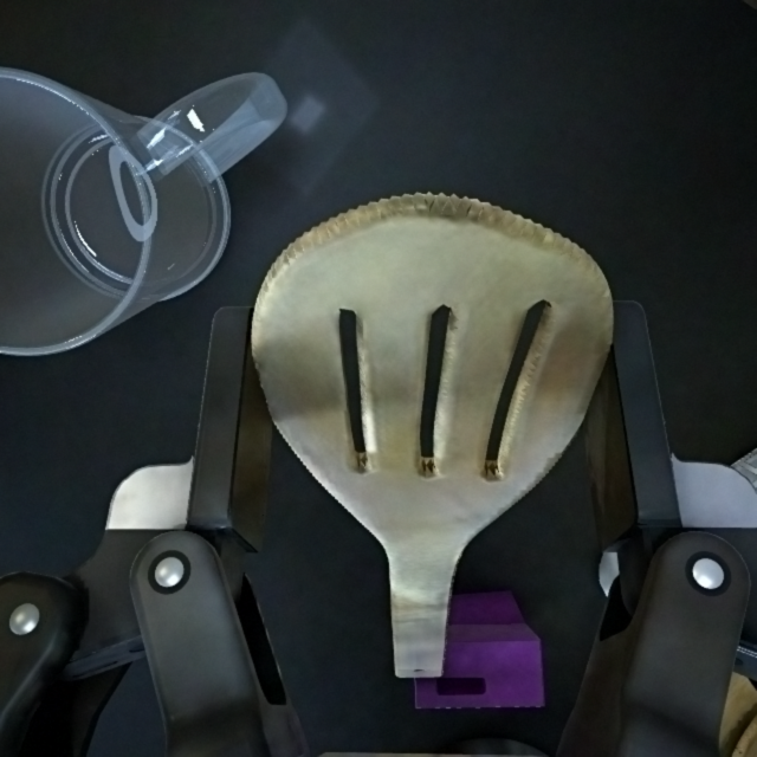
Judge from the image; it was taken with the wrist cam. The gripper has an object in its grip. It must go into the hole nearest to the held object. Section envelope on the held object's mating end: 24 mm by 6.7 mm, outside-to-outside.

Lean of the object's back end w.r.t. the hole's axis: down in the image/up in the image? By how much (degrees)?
up, 24°

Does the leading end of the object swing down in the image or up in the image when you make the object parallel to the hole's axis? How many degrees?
up, 24°

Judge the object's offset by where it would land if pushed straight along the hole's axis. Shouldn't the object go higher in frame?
No

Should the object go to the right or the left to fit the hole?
It should go to the right.

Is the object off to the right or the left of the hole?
It's off to the left.

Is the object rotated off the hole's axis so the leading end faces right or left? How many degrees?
left, 1°

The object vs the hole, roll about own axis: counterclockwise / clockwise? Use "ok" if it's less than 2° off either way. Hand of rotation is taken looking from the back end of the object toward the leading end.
ok
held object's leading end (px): [418, 671]
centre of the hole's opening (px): [460, 686]
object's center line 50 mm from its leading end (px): [420, 648]
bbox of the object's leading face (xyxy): [395, 664, 441, 677]
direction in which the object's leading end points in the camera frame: [0.03, 0.56, 0.83]
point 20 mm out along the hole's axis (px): [463, 697]
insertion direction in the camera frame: [0.05, 0.18, 0.98]

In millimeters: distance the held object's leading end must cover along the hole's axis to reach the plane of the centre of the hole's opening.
Can't tell exactly when looking along the axis: roughly 0 to 34 mm. A side view would settle it.
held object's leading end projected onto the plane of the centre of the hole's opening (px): [418, 669]
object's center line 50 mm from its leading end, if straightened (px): [420, 700]
